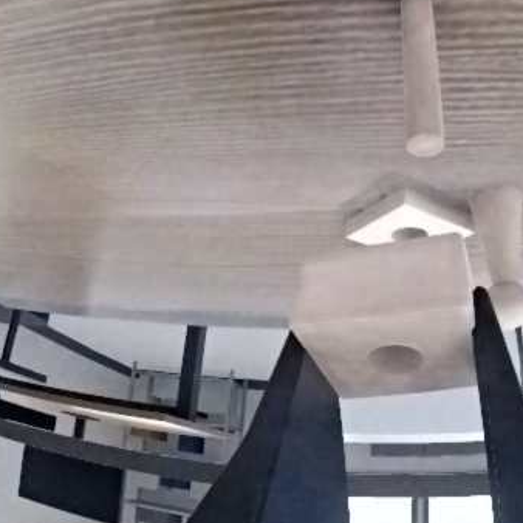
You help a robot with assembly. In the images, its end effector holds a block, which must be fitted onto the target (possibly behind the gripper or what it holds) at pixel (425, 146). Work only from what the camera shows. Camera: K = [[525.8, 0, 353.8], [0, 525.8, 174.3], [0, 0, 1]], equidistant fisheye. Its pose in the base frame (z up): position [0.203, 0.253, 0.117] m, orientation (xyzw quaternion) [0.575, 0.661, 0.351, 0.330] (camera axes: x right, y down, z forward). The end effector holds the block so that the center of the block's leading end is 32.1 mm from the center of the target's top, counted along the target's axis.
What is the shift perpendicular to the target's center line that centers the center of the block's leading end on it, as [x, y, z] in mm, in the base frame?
[-3.9, 5.8, 0.0]
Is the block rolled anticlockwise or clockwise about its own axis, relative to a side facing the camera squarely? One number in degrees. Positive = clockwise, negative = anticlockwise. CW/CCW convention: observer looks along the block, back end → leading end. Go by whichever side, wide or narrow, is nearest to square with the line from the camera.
-14
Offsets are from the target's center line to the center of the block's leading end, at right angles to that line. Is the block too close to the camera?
No.
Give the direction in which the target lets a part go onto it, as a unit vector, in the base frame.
[0.00, 0.00, -1.00]
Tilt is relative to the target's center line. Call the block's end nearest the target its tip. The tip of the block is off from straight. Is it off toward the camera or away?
away
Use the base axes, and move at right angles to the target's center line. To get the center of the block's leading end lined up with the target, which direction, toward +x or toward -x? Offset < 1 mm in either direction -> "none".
-x
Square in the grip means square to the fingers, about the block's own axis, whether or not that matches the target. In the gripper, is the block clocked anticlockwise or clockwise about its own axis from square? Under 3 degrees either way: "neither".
neither
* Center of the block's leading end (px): [396, 290]
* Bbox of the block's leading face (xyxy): [297, 228, 482, 337]
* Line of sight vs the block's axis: 53 degrees
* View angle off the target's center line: 55 degrees
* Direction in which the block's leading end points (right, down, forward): [0.07, -0.64, 0.76]
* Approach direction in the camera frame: [0.03, -0.84, 0.54]
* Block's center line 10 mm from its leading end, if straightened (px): [396, 340]
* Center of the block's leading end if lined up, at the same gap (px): [430, 285]
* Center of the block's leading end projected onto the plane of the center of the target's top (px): [395, 154]
